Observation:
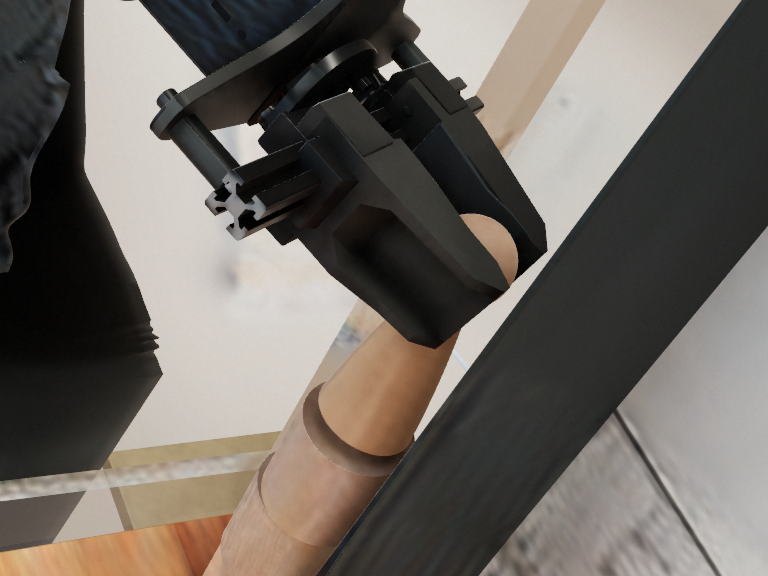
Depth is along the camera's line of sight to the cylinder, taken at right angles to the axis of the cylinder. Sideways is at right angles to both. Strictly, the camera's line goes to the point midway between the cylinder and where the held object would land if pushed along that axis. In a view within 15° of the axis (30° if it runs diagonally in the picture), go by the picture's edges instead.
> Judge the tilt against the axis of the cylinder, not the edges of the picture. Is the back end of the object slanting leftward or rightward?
It slants rightward.

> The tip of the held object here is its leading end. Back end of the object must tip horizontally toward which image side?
Left

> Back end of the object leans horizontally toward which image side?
Right

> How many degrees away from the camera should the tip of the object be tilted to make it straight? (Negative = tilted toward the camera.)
7°

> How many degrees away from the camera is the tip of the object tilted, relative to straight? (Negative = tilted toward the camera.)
-7°
